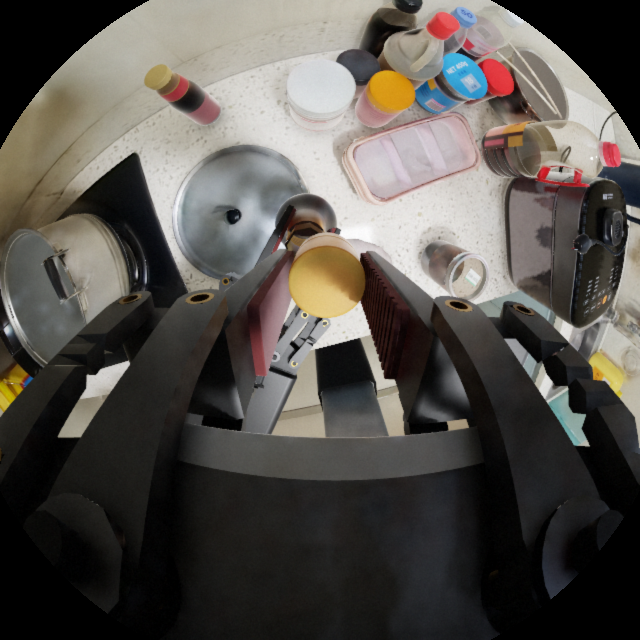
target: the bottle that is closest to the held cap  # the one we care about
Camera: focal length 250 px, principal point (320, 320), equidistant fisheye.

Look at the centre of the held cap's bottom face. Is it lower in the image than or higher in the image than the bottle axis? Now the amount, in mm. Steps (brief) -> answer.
Leading end at (326, 261), bottle at (306, 248)
Gap along the axis ≈ 30.2 mm
Pushed straight on, it lands at (322, 250)
Its miss has a component of 2.3 px down in the image
Scale that way ≈ 1.48 px/mm
Offset = 2.3 / 1.48 = 1.6 mm
Answer: 1.6 mm lower

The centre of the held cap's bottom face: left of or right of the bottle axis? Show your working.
Leading end at (326, 261), bottle at (306, 248)
Gap along the axis ≈ 30.2 mm
Pushed straight on, it lands at (322, 250)
Its miss has a component of 16.4 px right
Scale that way ≈ 1.53 px/mm
Offset = 16.4 / 1.53 = 10.7 mm
Answer: Right

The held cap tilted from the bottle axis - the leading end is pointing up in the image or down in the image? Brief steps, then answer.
Leading end at (326, 261)
30 mm back along its center line: (326, 283)
If it were straight, that would be at (332, 279)
The difference has a component of 3.3 px down in the image
At about 2.19 px/mm, that's 3.3 / 2.19 = 1.5 mm
Its back end leans asin(1.5 / 30) = 3° that way, so its leading end points up in the image
Answer: Up

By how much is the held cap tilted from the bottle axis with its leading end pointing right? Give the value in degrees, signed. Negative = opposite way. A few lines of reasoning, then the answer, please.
Leading end at (326, 261)
30 mm back along its center line: (326, 283)
If it were straight, that would be at (332, 279)
The difference has a component of 5.5 px left
At about 2.32 px/mm, that's 5.5 / 2.32 = 2.4 mm
Its back end leans asin(2.4 / 30) = 5° that way, so its leading end points right
Answer: 5
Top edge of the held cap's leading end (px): (326, 232)
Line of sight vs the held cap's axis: 18°
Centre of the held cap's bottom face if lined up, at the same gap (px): (306, 259)
